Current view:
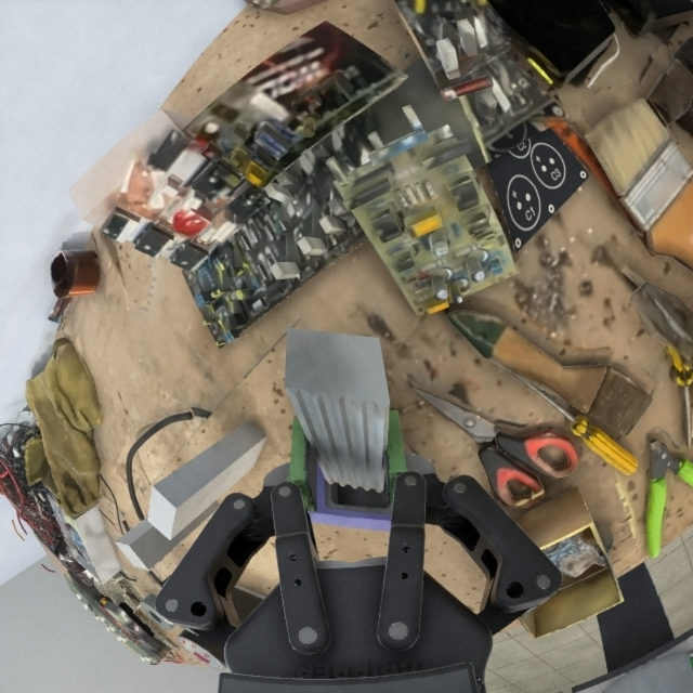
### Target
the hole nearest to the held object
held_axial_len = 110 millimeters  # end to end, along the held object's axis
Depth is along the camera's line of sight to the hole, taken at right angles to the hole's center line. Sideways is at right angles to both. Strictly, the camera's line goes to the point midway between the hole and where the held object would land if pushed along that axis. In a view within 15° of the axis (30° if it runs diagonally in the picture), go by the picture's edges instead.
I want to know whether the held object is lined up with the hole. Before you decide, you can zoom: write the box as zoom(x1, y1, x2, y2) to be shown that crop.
zoom(180, 270, 500, 590)
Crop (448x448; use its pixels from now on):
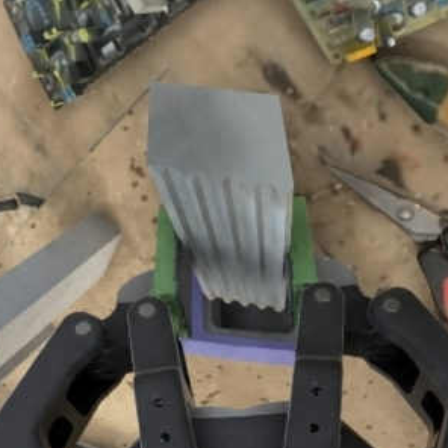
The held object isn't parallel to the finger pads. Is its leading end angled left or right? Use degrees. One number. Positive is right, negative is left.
0.0
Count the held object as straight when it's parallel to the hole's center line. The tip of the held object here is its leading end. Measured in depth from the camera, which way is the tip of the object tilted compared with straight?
Away from the camera
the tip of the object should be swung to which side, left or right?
right
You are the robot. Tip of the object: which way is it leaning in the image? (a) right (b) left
b
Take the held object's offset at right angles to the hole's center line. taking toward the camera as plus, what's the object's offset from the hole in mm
-9.4 mm
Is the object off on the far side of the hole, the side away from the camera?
Yes
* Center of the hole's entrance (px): (248, 301)
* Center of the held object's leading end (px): (241, 275)
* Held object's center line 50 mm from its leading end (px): (232, 230)
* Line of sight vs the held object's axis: 18.8°
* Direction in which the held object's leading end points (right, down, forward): [0.08, 0.62, 0.78]
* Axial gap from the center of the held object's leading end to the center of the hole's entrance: 7.3 mm
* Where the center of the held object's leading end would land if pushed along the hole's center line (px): (245, 282)
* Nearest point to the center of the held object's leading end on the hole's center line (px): (244, 294)
